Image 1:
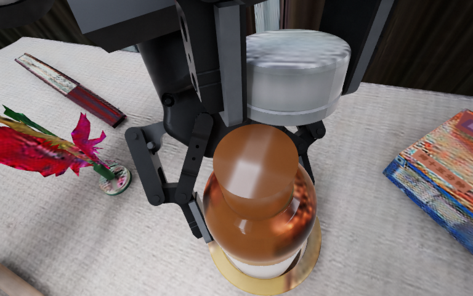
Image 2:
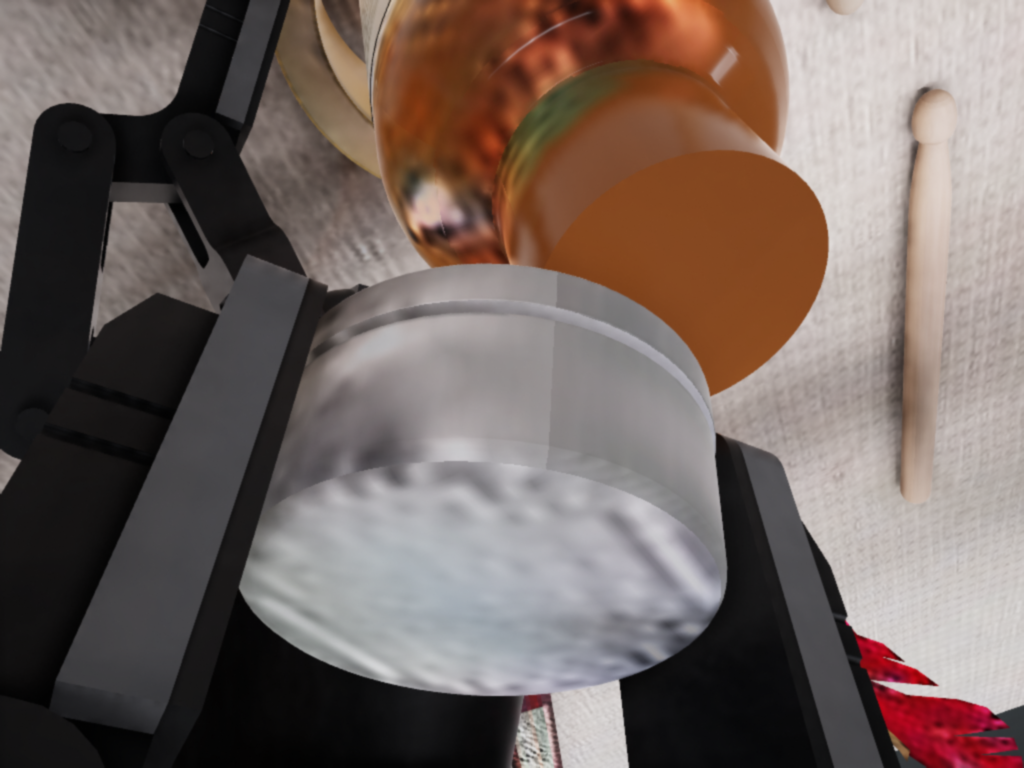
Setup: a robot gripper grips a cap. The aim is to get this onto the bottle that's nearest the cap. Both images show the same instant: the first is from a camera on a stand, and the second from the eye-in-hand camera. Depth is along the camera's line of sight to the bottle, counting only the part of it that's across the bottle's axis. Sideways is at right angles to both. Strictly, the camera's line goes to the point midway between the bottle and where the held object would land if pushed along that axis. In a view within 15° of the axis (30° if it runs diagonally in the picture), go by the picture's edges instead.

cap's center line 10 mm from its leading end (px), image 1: [285, 70]
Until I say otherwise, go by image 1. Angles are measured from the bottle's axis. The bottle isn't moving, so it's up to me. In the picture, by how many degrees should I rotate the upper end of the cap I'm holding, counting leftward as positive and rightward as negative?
3.0°
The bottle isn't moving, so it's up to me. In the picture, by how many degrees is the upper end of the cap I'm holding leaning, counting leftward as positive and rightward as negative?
-3.0°
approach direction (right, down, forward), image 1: [0.14, 0.54, 0.83]
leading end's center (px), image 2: [495, 426]
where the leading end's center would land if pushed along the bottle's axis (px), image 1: [282, 116]
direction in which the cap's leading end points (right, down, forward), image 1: [0.06, 0.74, 0.67]
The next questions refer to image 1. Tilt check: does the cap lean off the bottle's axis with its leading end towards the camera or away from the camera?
towards
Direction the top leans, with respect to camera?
Away from the camera.
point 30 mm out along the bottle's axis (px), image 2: [818, 499]
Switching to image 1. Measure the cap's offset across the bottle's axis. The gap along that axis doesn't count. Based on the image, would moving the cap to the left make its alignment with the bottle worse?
No
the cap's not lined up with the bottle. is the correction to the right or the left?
to the left
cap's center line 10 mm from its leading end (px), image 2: [490, 514]
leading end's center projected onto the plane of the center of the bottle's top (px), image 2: [473, 349]
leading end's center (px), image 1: [283, 95]
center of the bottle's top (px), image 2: [683, 297]
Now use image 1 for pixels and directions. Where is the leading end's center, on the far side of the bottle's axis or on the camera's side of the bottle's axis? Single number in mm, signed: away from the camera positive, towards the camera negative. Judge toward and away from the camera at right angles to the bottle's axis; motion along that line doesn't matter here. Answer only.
+20.7
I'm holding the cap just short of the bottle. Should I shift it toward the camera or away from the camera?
I should shift it toward the camera.
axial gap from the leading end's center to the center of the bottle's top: 12.4 mm
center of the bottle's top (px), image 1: [254, 157]
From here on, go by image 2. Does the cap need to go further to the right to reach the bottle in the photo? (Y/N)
Y
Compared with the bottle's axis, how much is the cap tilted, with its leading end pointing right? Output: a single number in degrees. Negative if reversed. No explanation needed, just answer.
+15.4
